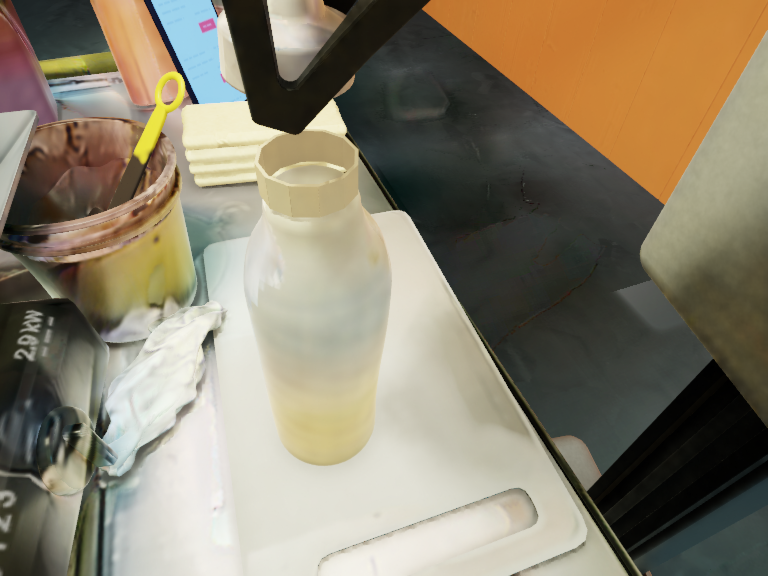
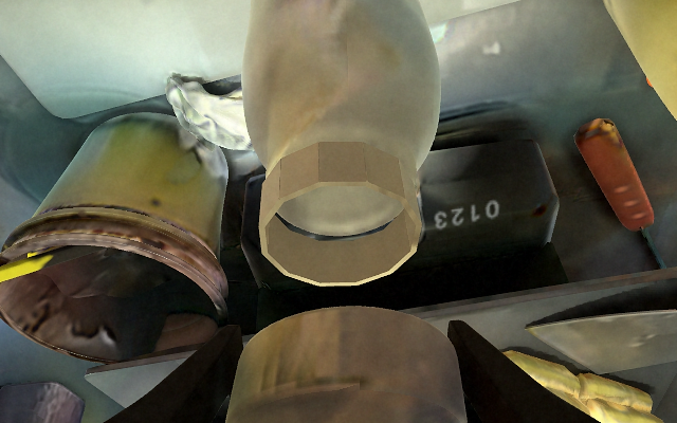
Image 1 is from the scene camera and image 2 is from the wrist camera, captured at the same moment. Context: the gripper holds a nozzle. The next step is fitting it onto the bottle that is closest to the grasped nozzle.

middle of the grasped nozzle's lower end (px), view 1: (288, 75)
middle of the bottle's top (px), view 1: (307, 155)
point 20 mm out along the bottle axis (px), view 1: (303, 105)
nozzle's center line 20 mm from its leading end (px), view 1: (287, 8)
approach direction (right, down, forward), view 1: [-0.04, 0.67, 0.74]
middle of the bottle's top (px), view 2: (340, 239)
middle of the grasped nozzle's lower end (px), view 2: (347, 364)
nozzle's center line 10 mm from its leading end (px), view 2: (348, 410)
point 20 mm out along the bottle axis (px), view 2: (344, 311)
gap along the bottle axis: 30 mm
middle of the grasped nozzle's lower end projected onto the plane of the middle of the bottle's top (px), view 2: (340, 249)
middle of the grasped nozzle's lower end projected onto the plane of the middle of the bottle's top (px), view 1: (296, 156)

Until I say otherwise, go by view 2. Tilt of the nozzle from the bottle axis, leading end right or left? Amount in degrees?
right, 1.2°

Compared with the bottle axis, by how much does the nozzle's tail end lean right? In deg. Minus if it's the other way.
-1.2

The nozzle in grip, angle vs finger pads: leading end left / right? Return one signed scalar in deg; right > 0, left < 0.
-0.7

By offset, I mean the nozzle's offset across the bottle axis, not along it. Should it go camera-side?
Yes.

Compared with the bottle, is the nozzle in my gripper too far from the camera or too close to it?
It's too far from the camera.

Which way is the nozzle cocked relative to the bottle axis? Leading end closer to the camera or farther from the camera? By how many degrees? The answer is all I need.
farther, 5.3°

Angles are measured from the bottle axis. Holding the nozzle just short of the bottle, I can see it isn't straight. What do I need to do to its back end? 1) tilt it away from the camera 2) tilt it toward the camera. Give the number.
1
